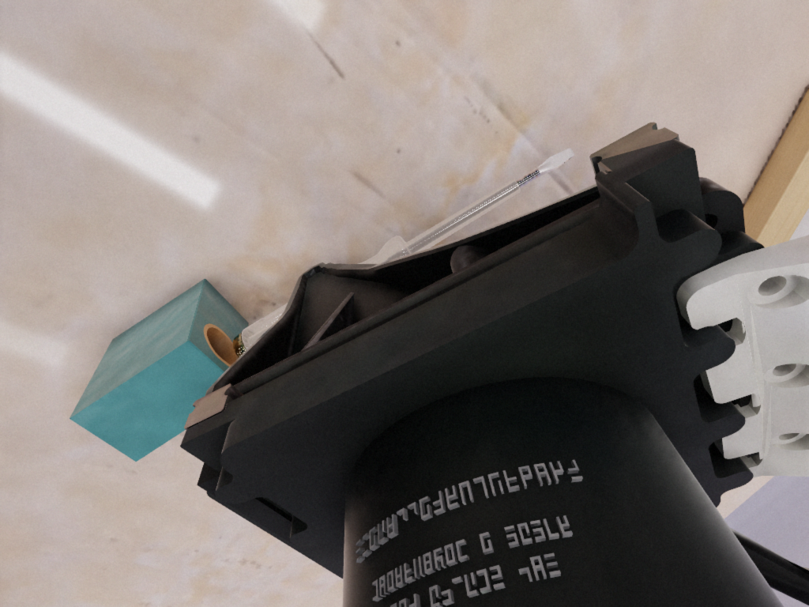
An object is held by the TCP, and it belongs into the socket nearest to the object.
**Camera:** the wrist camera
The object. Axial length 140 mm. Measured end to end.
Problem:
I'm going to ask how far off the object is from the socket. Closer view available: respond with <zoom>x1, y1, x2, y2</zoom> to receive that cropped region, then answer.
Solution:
<zoom>180, 290, 290, 400</zoom>
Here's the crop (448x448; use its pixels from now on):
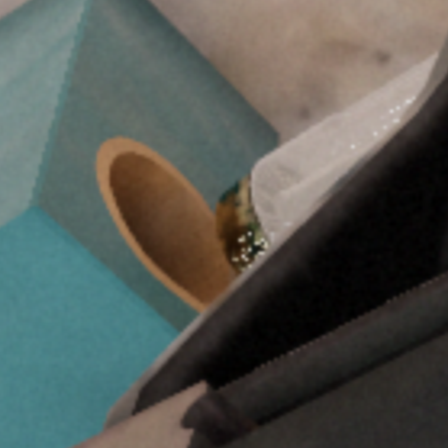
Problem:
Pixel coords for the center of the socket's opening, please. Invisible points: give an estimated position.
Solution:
(173, 228)
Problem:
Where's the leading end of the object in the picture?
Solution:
(251, 255)
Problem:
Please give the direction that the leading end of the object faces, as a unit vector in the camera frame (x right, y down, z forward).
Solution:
[-0.85, 0.50, 0.13]
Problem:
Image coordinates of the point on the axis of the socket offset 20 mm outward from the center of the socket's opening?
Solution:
(356, 108)
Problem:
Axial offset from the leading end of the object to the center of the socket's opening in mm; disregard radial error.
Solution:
2 mm
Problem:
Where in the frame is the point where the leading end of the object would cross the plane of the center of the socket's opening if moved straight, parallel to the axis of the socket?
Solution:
(230, 269)
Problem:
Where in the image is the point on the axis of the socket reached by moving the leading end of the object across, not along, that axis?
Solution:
(195, 214)
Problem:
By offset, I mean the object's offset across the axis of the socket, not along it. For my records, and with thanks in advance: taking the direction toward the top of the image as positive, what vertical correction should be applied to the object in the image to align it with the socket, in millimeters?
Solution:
+6 mm
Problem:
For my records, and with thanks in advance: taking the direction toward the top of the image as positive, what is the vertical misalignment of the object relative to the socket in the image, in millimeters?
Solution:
-6 mm
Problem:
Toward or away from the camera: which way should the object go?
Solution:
Toward the camera
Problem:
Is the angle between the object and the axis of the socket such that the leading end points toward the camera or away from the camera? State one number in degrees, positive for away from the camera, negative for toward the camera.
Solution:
6
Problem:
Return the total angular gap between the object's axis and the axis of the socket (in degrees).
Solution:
6°
